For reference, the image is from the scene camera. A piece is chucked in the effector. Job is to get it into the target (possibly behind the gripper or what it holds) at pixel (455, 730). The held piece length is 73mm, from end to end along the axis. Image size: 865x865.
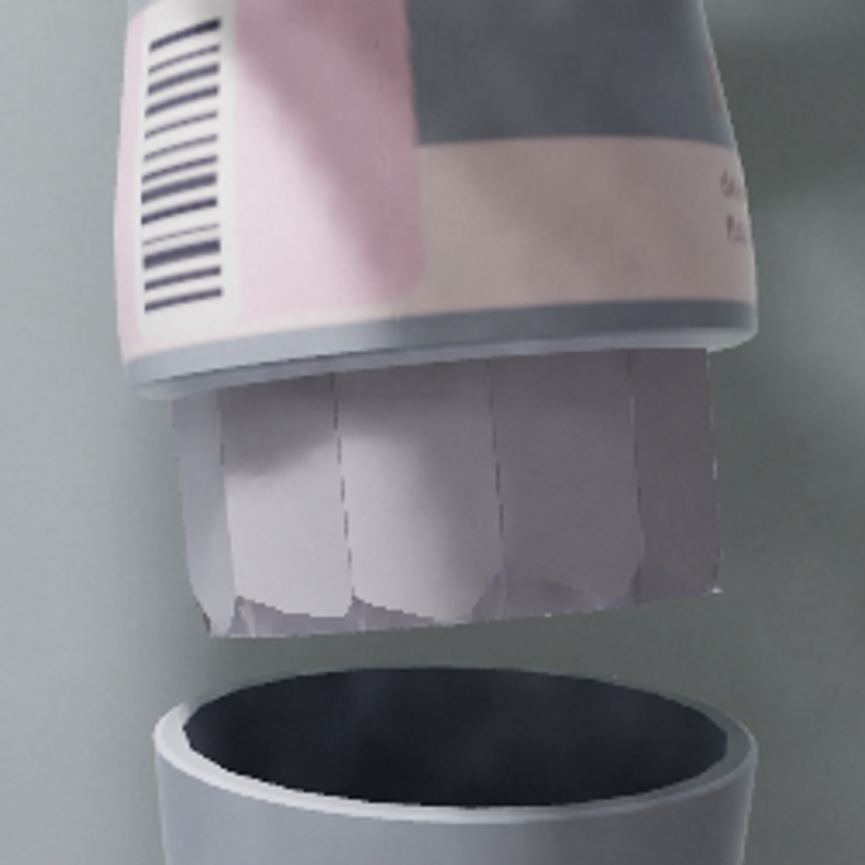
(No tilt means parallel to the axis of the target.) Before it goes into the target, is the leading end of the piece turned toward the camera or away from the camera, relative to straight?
toward
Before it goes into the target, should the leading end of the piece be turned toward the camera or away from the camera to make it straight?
away
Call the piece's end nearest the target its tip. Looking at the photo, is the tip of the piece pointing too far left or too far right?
It's pointing too far right.
